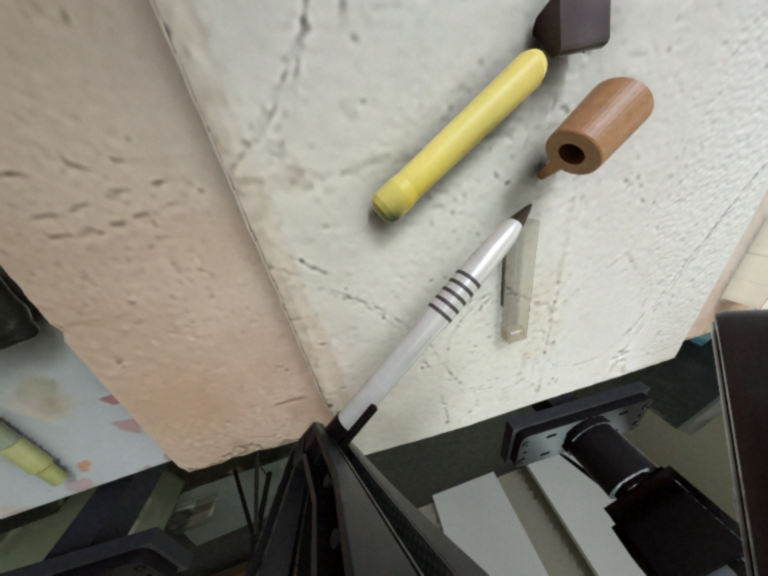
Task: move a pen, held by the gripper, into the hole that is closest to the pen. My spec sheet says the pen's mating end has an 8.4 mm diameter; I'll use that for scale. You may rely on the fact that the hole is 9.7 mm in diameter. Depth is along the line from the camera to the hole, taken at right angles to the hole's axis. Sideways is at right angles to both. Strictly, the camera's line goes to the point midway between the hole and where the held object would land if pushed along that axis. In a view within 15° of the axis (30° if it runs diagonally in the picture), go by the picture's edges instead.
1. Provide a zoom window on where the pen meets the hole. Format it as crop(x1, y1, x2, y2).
crop(450, 90, 670, 310)
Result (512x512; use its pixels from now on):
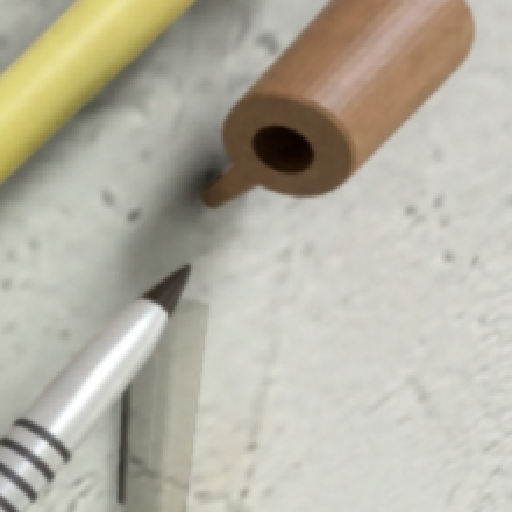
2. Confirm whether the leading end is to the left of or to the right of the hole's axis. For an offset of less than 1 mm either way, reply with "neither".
Right
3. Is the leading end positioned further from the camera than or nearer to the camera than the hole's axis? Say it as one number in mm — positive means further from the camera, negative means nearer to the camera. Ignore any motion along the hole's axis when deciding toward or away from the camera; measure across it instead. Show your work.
Leading end at (189, 265), hole at (281, 150)
Gap along the axis ≈ 22.5 mm
Pushed straight in, it lands at (304, 145)
Its miss has a component of 15.9 px nearer to the camera
Scale that way ≈ 4.88 px/mm
Offset = 15.9 / 4.88 = 3.3 mm
So: -3.3
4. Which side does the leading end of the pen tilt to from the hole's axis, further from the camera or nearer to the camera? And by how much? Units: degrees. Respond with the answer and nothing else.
Further, 11 deg
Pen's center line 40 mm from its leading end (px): (28, 456)
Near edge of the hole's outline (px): (298, 132)
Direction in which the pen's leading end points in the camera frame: [0.65, -0.76, 0.00]
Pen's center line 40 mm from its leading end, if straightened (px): (12, 450)
